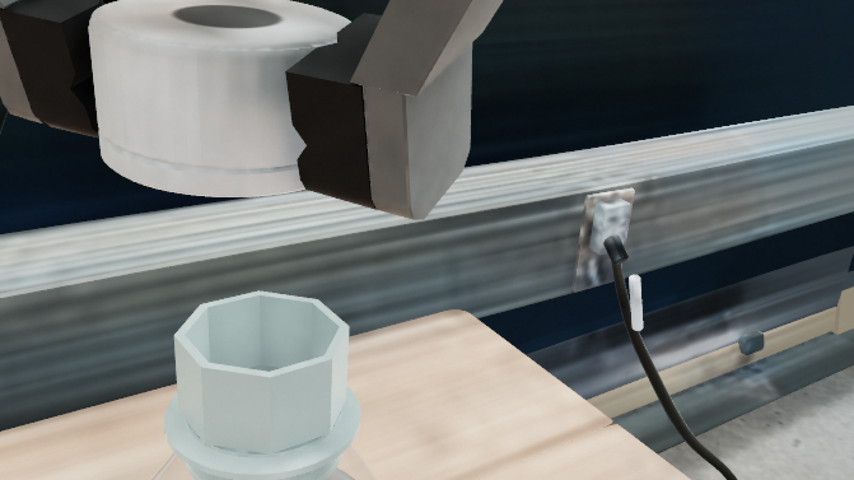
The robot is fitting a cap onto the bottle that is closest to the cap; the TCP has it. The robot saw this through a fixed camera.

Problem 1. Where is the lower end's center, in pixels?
[232, 151]
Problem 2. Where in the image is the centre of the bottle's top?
[264, 330]
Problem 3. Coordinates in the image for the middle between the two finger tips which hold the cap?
[239, 153]
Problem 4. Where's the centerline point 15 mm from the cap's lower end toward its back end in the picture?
[228, 36]
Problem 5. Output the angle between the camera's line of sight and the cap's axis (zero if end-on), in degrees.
70°
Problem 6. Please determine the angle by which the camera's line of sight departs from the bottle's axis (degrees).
59°
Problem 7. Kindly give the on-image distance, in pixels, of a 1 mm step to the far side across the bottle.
3.3
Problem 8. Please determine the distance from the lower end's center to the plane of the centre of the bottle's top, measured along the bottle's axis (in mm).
31.9 mm
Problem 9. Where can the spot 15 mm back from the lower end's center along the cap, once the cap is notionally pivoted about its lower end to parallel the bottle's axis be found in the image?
[229, 36]
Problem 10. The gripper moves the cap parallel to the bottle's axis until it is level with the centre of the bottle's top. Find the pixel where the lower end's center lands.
[238, 359]
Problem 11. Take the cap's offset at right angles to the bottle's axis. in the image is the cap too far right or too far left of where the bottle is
too far left
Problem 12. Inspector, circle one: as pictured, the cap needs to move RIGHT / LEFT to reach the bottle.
Right
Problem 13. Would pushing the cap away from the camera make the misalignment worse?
No
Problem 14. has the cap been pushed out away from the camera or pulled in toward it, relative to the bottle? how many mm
pulled in toward the camera, 8.1 mm
